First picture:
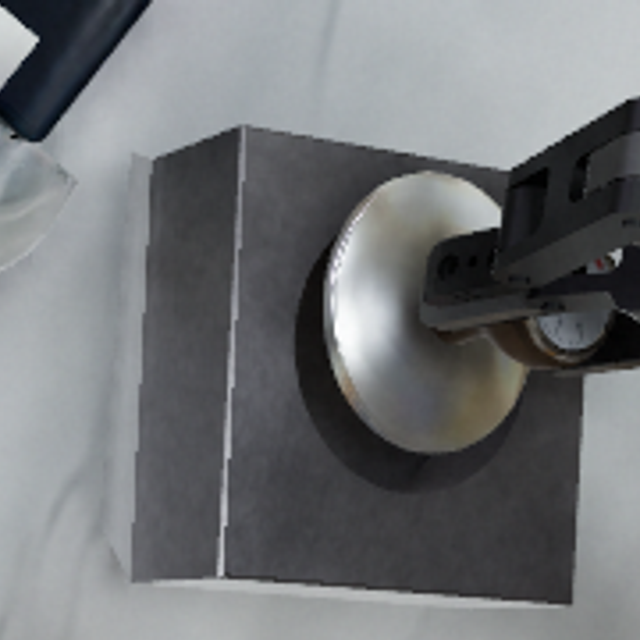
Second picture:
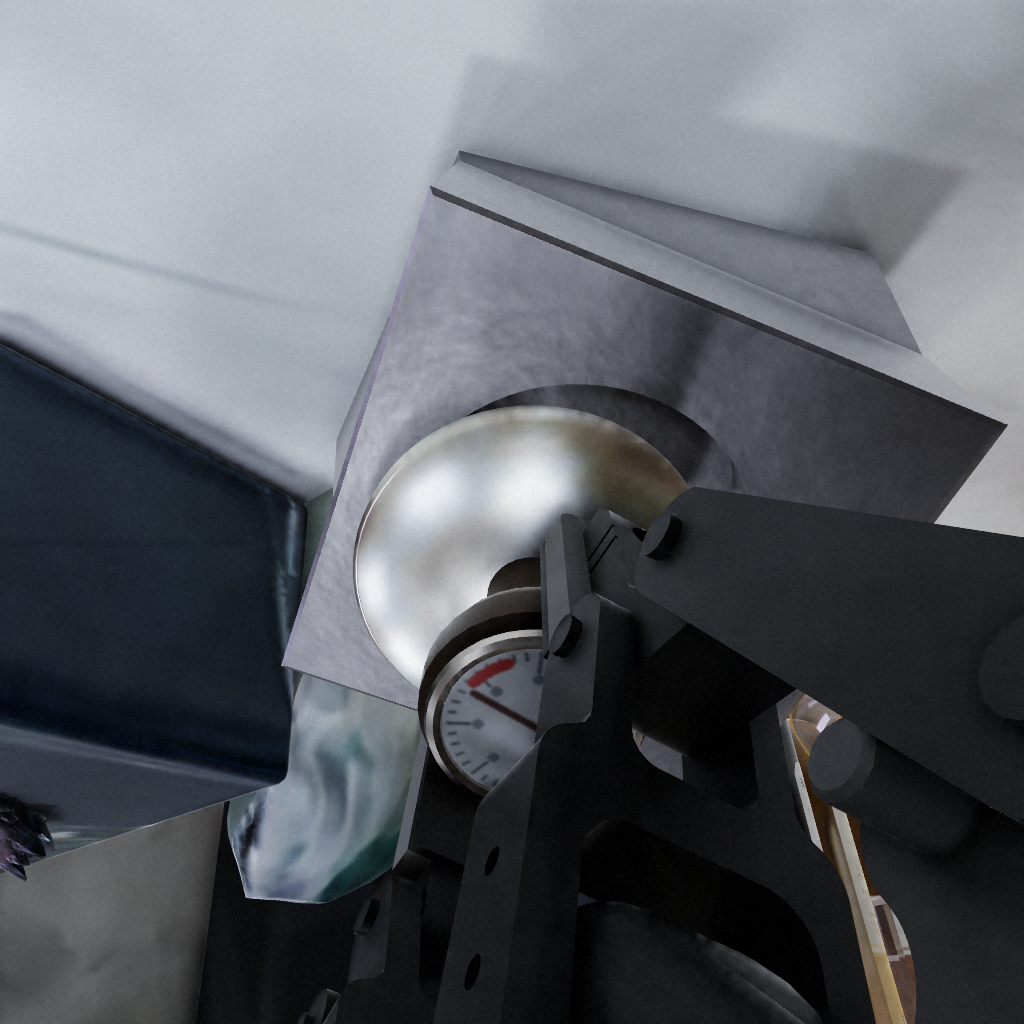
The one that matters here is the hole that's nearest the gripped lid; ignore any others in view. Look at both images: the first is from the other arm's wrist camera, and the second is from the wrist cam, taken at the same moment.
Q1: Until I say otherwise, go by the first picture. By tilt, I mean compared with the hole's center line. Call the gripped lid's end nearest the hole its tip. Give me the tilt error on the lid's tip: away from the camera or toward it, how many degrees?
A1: Toward the camera, 5°
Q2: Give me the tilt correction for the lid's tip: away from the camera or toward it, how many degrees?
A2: Away from the camera, 5°
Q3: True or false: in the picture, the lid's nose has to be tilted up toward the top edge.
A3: False
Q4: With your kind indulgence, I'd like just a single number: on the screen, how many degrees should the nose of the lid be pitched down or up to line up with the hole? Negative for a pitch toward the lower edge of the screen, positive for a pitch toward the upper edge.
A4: -2°
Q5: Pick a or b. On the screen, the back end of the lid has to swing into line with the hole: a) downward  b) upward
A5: b
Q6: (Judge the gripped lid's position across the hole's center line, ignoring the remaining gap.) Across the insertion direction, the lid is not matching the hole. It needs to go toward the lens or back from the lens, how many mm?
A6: Back from the lens, 0.8 mm.
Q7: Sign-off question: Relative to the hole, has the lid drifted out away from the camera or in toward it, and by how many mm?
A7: In toward the camera, 0.8 mm
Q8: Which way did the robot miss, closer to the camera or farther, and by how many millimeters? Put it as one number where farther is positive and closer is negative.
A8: -0.8 mm
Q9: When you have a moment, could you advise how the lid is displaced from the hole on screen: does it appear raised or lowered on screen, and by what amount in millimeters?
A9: Raised, 8.5 mm
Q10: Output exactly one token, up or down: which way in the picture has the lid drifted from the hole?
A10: up
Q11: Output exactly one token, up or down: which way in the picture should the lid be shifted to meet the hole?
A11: down
